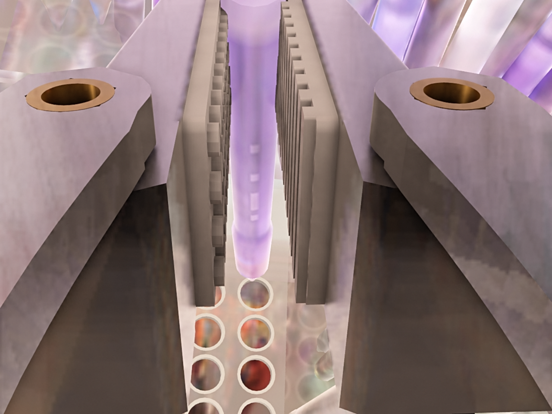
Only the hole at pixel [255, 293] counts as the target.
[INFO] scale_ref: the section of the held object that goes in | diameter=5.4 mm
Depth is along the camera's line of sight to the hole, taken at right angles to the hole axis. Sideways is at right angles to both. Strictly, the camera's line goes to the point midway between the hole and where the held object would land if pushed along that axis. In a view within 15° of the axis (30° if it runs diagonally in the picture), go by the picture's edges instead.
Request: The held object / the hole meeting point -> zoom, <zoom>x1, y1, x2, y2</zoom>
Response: <zoom>180, 240, 300, 360</zoom>
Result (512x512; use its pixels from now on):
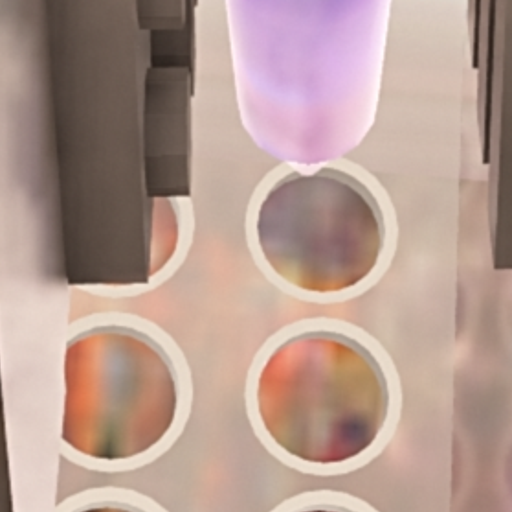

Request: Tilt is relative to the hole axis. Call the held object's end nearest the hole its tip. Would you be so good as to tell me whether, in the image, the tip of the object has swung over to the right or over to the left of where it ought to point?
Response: It has swung 8° over to the right.

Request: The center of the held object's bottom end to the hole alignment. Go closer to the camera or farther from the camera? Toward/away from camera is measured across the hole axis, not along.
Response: farther

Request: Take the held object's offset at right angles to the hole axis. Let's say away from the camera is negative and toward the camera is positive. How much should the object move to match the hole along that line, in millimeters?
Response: -4.9 mm
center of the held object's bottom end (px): (307, 167)
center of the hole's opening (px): (322, 227)
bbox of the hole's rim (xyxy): [257, 165, 385, 291]
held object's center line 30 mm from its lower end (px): (308, 27)
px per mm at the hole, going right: 11.2
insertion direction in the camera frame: [-0.18, 0.42, 0.89]
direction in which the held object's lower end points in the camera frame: [-0.04, 0.43, 0.90]
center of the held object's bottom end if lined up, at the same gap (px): (370, 135)
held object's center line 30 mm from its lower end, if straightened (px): (372, 30)
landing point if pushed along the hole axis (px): (264, 257)
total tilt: 9°
